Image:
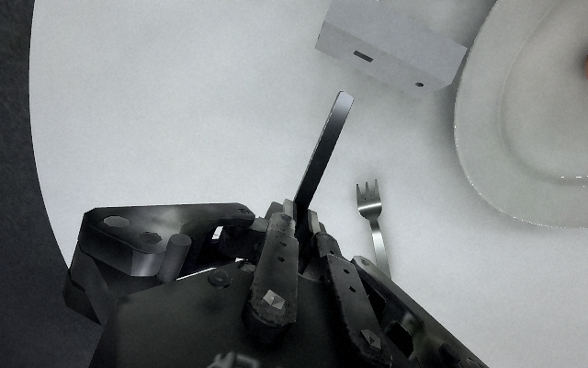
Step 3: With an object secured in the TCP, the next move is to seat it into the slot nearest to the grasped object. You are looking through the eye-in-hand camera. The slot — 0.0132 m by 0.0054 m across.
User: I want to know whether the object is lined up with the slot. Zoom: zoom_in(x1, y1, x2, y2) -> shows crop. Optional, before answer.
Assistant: zoom_in(280, 30, 410, 160)
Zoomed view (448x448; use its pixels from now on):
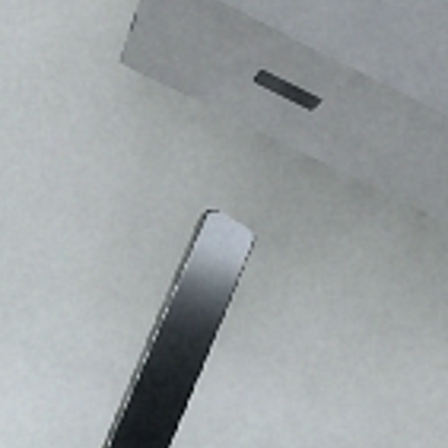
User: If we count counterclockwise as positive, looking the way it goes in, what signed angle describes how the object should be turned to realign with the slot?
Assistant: 11°
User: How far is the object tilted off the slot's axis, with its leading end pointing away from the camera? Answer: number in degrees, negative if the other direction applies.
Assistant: +3
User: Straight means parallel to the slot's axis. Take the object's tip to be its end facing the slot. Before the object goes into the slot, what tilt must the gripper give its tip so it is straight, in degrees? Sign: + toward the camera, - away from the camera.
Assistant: +3°
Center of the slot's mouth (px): (286, 90)
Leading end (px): (230, 221)
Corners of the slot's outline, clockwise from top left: (260, 68), (323, 100), (312, 112), (251, 81)
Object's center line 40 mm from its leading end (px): (145, 419)
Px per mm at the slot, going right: 5.3
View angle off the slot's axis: 62 degrees
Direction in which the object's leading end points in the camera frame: [0.40, -0.92, 0.00]
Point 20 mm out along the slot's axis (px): (243, 190)
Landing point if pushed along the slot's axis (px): (291, 80)
